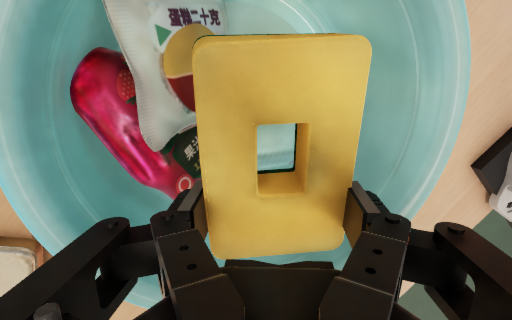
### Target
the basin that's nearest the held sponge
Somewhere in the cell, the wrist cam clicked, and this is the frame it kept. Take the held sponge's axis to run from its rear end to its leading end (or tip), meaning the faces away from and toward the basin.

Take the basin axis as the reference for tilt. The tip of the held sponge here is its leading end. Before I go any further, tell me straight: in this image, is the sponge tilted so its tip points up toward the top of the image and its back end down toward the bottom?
Yes
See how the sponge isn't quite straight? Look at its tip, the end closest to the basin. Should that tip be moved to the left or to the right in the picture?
Left
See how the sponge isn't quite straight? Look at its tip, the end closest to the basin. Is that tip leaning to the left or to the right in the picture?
Right
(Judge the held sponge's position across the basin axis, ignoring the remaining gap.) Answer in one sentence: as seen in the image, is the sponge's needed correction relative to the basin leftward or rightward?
Its needed correction is leftward.
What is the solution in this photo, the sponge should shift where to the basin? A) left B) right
A
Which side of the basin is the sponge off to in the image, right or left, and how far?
Right, 1.1 mm
